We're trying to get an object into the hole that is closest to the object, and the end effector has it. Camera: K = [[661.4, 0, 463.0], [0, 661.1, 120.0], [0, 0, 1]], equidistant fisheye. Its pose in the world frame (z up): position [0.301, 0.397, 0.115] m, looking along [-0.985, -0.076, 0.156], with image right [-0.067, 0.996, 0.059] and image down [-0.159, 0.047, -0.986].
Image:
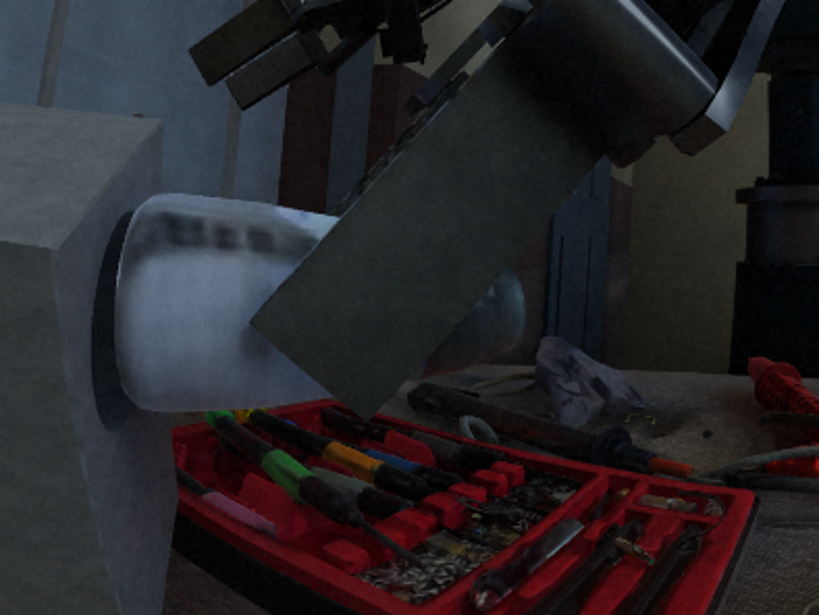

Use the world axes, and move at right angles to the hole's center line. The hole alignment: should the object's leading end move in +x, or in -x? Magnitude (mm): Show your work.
Move down in the image ≈ 4.4 mm, along [0.16, 0.05, -0.99]
Move away from the camera ≈ 0.5 mm, along [-0.93, -0.32, -0.17]
x: 4.4 × 0.16 + 0.5 × -0.93 = 0.2 mm
Answer: +x, 0.2 mm

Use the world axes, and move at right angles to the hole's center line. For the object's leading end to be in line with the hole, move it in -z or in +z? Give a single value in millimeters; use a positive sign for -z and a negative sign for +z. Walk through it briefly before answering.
Move down in the image ≈ 4.4 mm, along [0.16, 0.05, -0.99]
Move away from the camera ≈ 0.5 mm, along [-0.93, -0.32, -0.17]
z: 4.4 × -0.99 + 0.5 × -0.17 = -4.4 mm
Answer: 4.4

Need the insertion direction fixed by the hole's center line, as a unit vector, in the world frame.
[0.32, -0.95, 0.00]

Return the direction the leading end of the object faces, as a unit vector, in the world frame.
[0.33, -0.94, -0.01]

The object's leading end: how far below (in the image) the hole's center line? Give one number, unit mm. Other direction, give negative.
-4.4

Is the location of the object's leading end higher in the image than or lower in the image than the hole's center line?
Higher

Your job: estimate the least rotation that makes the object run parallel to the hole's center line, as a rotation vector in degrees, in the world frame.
[-1, 0, 0]

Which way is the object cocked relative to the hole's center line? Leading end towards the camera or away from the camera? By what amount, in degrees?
0 degrees
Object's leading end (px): (139, 299)
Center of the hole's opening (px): (123, 320)
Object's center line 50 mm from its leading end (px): (402, 315)
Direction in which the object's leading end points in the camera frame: [-0.96, -0.08, -0.25]
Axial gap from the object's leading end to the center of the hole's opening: 2.9 mm
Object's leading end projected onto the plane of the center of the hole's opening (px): (124, 297)
